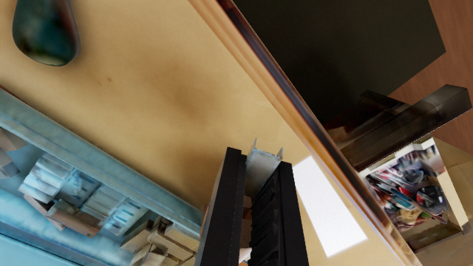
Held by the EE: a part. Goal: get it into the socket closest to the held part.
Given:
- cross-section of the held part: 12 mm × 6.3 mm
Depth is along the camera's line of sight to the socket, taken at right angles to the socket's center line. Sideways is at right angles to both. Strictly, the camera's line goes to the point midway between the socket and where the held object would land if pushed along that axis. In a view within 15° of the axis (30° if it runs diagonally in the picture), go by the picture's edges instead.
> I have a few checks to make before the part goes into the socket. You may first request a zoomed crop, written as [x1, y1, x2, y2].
[160, 130, 290, 260]
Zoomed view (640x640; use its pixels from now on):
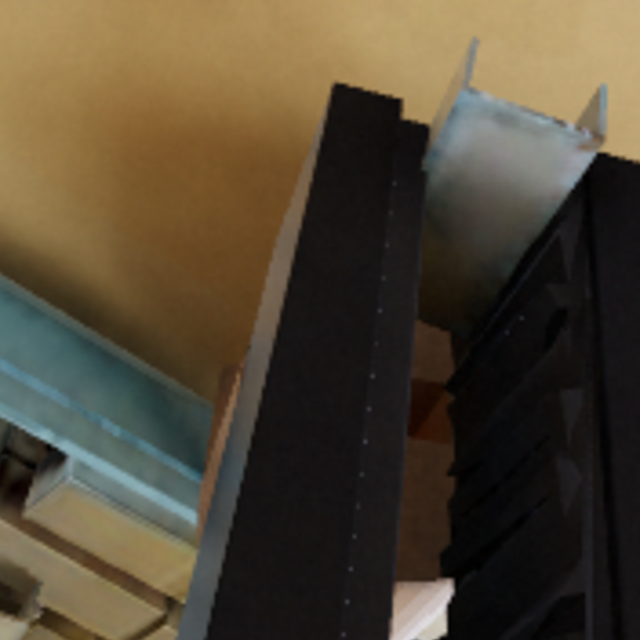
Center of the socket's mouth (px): [397, 404]
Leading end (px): [417, 292]
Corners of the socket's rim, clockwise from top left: [346, 366], [450, 384], [450, 444], [341, 426]
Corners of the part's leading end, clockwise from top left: [369, 248], [475, 285], [466, 338], [356, 298]
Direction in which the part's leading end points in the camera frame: [-0.26, 0.70, 0.66]
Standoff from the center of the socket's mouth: 19 mm
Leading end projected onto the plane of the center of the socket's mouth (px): [372, 373]
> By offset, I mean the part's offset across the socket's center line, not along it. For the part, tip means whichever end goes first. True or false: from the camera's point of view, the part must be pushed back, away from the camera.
False
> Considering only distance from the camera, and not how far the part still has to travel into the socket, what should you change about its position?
Move it closer to the camera
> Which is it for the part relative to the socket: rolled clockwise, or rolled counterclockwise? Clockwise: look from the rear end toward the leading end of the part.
Clockwise
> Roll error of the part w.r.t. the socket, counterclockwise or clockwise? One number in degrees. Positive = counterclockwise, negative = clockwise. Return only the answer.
-10
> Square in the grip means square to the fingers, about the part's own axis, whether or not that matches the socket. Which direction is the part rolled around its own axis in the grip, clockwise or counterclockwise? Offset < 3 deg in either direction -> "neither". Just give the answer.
Clockwise
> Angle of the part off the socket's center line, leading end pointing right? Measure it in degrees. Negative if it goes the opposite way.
-1
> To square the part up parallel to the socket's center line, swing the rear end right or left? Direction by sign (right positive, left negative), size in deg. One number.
-1
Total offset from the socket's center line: 5 mm
